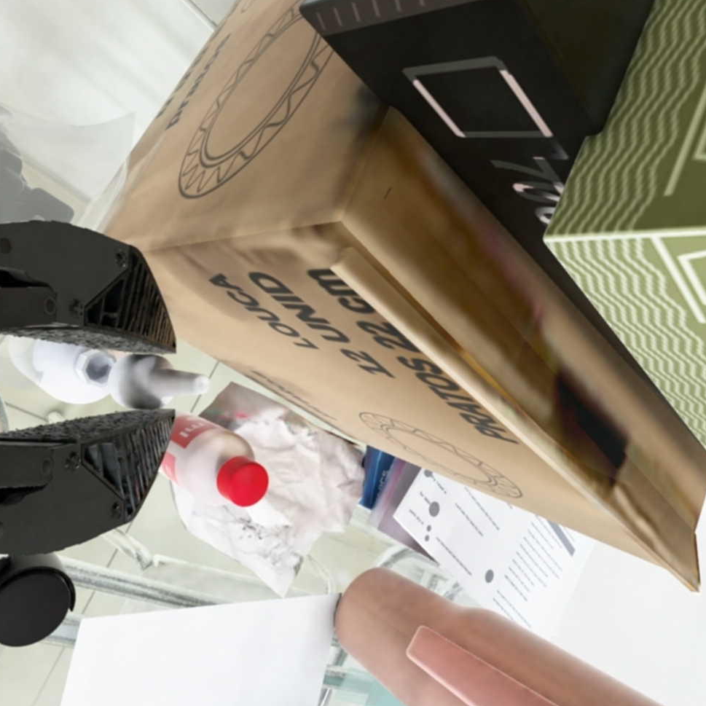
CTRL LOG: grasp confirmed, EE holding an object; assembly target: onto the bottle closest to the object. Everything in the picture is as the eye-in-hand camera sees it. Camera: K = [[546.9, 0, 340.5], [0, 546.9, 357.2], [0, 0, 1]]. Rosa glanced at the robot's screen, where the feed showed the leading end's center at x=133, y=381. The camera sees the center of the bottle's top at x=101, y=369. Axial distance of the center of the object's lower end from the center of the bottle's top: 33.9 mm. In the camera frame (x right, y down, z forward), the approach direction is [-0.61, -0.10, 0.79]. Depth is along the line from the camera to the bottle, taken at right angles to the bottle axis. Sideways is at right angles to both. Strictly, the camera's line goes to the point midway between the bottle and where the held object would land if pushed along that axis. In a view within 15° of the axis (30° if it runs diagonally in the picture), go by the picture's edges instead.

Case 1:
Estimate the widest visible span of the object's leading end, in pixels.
55 px

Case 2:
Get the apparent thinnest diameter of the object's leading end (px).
51 px

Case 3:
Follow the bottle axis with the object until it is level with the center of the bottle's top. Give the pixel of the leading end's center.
x=107, y=370

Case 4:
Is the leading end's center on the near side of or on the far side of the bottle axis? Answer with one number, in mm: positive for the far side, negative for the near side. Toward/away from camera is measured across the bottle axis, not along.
2.1

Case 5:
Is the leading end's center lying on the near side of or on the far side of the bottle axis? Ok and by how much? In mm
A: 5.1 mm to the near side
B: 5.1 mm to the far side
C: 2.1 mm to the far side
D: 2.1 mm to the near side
C

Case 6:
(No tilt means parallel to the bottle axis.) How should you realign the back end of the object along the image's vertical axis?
Tilt it down

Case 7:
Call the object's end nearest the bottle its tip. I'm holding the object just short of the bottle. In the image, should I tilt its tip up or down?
Up

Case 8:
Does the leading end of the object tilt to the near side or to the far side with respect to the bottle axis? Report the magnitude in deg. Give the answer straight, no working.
near side, 7°

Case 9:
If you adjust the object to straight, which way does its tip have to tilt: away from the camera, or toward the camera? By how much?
Away from the camera, 7 degrees
